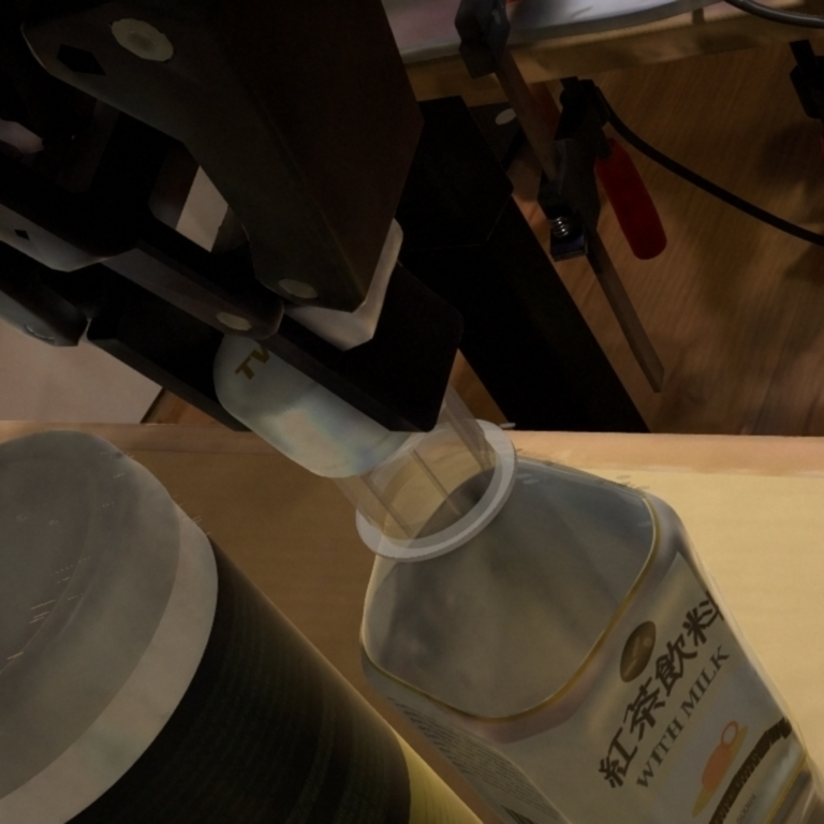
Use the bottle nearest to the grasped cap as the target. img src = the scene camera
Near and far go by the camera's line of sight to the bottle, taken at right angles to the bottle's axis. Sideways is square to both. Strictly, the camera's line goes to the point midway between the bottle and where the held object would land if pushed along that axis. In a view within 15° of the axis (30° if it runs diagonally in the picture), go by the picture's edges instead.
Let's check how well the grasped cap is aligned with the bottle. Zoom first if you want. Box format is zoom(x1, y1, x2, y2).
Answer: zoom(210, 270, 530, 590)
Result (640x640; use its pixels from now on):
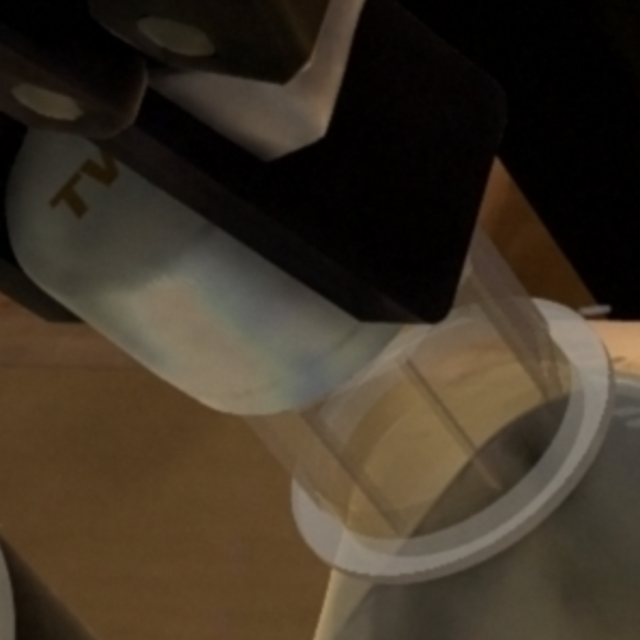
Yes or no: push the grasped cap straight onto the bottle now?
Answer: No. Tilt the grasped cap's tail end 13° right and 8° farther from the camera, pivoting on its leading end. Then slide it straight on.
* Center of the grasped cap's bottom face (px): (303, 245)
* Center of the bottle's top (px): (339, 290)
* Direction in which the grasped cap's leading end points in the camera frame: [0.58, 0.42, 0.70]
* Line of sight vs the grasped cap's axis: 48°
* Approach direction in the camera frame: [0.47, 0.64, 0.61]
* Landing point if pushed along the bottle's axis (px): (339, 292)
